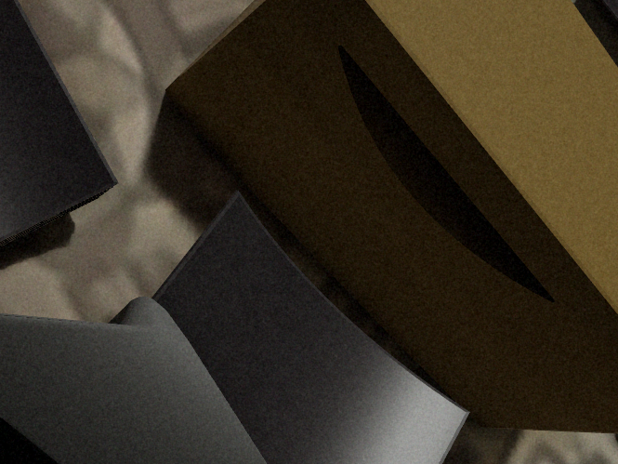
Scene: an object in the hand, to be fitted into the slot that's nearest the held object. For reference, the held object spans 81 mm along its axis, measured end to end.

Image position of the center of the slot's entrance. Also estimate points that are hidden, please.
(434, 190)
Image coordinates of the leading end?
(351, 311)
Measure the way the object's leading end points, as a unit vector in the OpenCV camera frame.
[0.52, -0.76, 0.39]
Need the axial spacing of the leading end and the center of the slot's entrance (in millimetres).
24.1 mm
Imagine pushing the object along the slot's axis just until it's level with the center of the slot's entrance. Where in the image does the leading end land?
(430, 196)
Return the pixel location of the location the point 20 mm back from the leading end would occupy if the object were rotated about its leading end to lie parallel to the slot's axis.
(273, 423)
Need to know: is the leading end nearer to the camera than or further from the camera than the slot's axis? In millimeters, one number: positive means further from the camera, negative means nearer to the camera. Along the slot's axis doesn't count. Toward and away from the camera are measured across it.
1.8
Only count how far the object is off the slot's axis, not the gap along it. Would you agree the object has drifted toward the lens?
No
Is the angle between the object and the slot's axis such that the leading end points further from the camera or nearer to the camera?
Nearer
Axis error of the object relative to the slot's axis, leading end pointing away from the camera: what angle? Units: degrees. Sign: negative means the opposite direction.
-3
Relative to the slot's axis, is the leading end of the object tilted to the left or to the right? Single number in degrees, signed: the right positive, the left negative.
-2
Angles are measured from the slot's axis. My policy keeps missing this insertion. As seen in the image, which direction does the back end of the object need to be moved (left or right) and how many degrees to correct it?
Left, 2 degrees
